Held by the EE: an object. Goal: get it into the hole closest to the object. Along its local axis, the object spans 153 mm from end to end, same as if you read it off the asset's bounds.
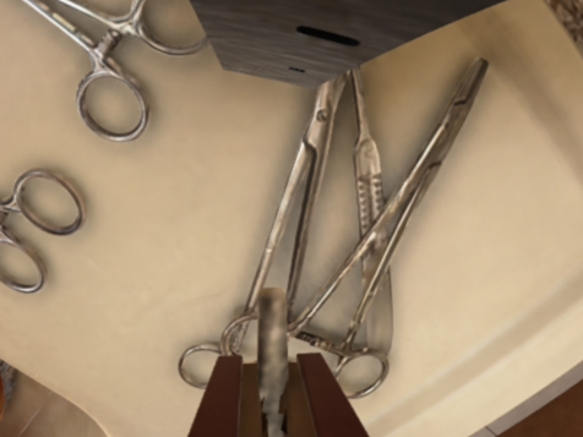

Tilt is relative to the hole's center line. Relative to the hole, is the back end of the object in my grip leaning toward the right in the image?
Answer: Yes
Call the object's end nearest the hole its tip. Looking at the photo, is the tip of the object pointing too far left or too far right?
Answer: It's pointing too far left.
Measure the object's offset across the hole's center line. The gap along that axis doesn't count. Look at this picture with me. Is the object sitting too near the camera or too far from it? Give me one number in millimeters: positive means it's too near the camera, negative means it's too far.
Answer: +2.2 mm
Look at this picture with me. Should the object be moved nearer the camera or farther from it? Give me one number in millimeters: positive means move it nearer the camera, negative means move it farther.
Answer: -2.2 mm
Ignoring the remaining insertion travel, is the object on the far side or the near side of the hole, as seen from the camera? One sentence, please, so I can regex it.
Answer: It is on the near side.
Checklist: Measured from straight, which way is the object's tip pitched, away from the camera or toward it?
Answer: The tip is pitched 7° toward the camera.
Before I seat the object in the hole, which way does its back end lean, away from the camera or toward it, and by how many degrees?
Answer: Away from the camera, by 7 degrees.
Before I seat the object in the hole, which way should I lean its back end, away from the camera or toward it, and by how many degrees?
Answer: Toward the camera, by 7 degrees.
